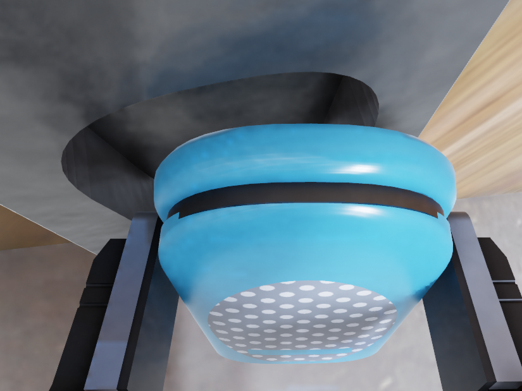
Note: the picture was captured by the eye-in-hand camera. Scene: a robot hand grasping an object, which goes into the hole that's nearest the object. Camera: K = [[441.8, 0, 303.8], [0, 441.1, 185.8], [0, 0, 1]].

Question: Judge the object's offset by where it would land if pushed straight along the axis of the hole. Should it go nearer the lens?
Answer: Yes

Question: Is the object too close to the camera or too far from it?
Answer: Too far

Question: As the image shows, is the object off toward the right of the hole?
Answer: Yes

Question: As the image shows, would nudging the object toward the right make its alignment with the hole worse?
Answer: Yes

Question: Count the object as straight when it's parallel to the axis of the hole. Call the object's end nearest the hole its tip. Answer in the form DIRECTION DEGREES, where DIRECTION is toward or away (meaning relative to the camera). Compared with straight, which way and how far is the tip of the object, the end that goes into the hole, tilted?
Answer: away 7

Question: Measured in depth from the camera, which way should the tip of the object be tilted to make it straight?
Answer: Toward the camera

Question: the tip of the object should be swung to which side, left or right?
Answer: left
